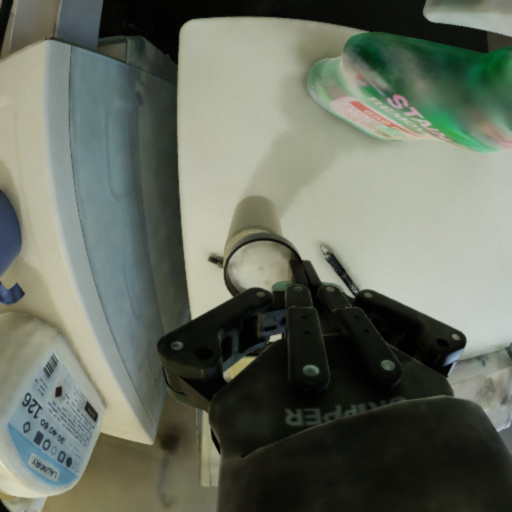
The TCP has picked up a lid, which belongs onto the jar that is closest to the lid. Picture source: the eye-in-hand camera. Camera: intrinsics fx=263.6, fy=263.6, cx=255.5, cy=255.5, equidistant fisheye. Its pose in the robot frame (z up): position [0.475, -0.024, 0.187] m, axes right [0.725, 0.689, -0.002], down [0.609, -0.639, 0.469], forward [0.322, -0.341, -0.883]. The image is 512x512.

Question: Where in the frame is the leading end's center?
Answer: (263, 267)

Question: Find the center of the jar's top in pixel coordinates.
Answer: (254, 268)

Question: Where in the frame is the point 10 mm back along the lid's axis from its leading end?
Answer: (264, 274)

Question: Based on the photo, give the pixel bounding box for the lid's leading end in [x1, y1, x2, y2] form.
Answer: [225, 231, 301, 299]

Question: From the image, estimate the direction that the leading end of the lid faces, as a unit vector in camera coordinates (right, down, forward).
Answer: [0.00, -0.38, 0.93]

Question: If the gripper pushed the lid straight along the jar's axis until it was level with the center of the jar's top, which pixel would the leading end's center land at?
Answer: (263, 265)

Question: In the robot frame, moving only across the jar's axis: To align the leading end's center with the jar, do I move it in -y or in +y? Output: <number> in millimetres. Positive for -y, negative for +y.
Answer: 5.6

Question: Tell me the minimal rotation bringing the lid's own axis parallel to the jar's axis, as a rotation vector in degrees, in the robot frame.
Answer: [4, 4, 0]

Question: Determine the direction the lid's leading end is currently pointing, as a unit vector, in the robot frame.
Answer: [0.07, -0.07, -0.99]

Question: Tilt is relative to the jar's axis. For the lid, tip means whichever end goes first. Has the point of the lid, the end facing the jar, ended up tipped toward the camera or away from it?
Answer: Away from it

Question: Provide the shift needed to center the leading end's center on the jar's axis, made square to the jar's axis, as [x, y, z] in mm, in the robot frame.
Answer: [-3.1, -5.6, 0.0]

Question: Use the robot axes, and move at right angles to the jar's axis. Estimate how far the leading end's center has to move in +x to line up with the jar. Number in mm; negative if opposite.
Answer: -3.1

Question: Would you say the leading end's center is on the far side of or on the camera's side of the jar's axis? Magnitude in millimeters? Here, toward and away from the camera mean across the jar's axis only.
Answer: Camera's side, 1.7 mm

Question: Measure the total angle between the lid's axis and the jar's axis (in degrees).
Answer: 6°
